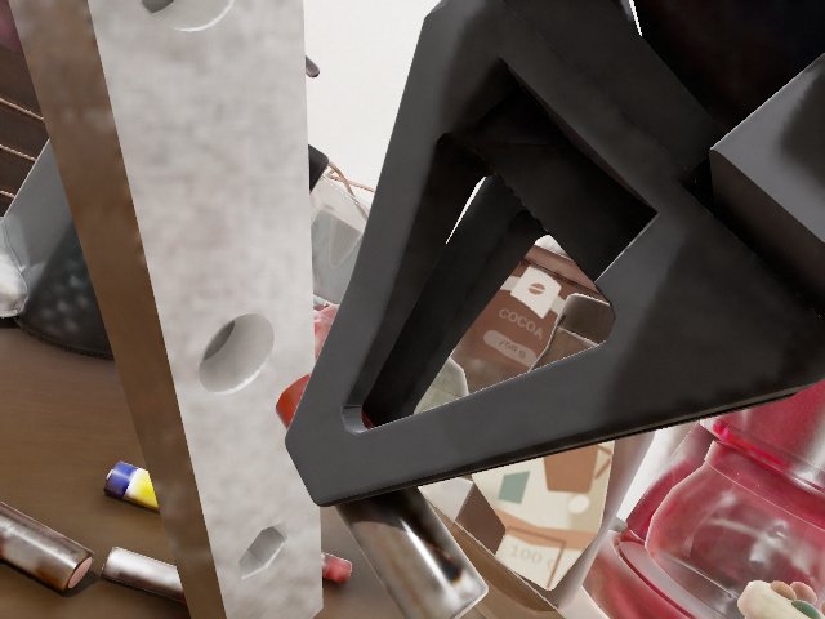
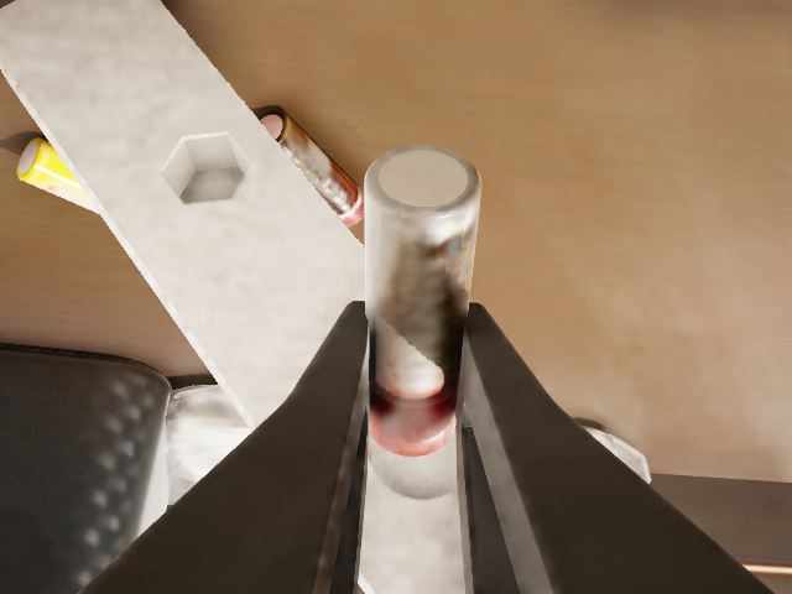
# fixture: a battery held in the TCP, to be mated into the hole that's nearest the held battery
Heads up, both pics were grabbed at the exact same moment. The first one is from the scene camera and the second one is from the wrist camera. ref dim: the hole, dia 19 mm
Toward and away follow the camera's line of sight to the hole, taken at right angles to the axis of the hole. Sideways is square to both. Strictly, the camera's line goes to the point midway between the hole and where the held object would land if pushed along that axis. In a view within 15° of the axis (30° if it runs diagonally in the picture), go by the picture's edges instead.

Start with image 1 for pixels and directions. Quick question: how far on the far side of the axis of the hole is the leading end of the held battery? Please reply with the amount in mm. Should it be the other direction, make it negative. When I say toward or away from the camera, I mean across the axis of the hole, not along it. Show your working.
Image 1: leading end at [303, 388], hole at [238, 354]
Image 2: leading end at [410, 425], hole at [421, 445]
Let g be the gap along the axis, d the offset away from image 1's camera, and s the offset downward in image 1
s ≈ -2.1 mm
In image 1 it looks 14.0 mm out along the axis: 0.77 g + 0.64 d + 0.01 s = 14.0
In image 2 it looks -2.0 mm across the axis (right is positive): -0.96 d + 0.28 s = -2.0
Solving: g = 17.0 mm, d = 1.5 mm
Final answer: 1.5
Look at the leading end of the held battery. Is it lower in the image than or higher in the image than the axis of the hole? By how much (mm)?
2.1 mm higher
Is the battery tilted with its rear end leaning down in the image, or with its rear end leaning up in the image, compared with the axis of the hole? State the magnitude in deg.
18° down
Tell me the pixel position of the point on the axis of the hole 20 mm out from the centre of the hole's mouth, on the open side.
[303, 401]
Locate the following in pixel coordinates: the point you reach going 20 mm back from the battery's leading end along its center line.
[356, 468]
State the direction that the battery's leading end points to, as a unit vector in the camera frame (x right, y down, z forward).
[-0.58, -0.68, 0.45]
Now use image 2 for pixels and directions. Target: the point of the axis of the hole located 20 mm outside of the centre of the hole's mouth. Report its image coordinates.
[423, 410]
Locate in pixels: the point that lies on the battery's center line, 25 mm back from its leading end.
[416, 319]
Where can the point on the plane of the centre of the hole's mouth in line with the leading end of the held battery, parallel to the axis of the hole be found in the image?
[410, 453]
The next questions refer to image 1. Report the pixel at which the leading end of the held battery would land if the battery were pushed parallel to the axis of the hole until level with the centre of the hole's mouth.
[248, 349]
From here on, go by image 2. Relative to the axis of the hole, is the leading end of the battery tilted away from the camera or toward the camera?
Toward
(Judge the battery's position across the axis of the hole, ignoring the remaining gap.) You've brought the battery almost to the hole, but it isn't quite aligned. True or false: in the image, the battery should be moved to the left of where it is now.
False
